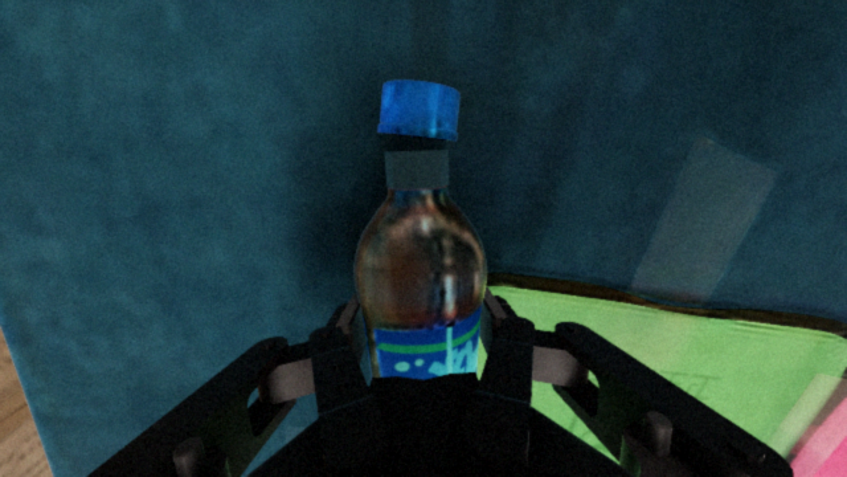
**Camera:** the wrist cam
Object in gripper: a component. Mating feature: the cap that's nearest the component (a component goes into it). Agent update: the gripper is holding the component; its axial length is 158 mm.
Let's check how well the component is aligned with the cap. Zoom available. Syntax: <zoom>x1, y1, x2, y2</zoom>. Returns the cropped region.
<zoom>290, 80, 520, 310</zoom>
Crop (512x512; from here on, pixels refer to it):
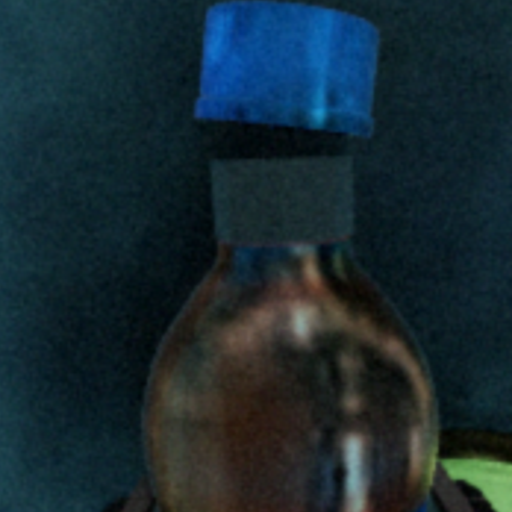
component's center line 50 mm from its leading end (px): [291, 413]
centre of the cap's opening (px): [284, 127]
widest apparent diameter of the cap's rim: 153 px
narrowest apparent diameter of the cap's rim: 4 px
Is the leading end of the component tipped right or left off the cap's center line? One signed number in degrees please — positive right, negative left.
-7
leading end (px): [281, 158]
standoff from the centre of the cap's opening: 5.3 mm
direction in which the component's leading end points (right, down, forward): [-0.03, -0.95, -0.30]
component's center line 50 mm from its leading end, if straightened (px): [259, 410]
